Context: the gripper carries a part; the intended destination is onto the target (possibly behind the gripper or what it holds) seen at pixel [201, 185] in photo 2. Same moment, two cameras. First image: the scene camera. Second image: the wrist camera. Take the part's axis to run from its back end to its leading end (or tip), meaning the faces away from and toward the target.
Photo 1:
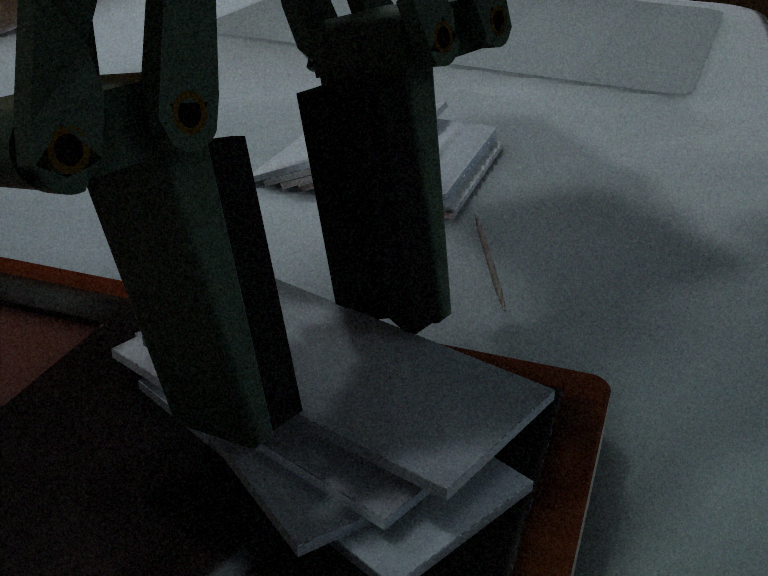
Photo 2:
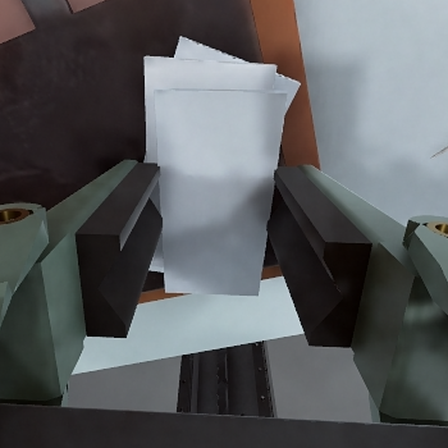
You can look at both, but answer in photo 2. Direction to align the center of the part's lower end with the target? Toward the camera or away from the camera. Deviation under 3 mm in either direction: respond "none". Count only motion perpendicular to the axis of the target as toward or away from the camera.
Toward
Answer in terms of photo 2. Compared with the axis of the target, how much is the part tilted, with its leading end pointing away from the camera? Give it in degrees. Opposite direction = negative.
1
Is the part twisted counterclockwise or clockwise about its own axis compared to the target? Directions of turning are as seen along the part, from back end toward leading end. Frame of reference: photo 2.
Counterclockwise
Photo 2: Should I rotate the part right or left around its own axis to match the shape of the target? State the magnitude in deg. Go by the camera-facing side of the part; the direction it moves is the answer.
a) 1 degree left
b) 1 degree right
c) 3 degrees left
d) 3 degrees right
d
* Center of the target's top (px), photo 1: x=298, y=382
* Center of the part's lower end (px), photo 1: x=339, y=371
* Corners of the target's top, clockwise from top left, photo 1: x=108, y=348, x=239, y=286, x=510, y=419, x=385, y=522
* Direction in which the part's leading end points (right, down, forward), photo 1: [0.00, 0.88, 0.47]
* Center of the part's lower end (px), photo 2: x=215, y=207
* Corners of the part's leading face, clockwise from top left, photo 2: x=154, y=88, x=286, y=90, x=257, y=291, x=165, y=288
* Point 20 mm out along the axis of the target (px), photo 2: x=198, y=222
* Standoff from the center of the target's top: 2.9 mm
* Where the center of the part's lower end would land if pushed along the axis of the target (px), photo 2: x=215, y=202
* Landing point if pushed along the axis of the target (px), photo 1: x=339, y=383
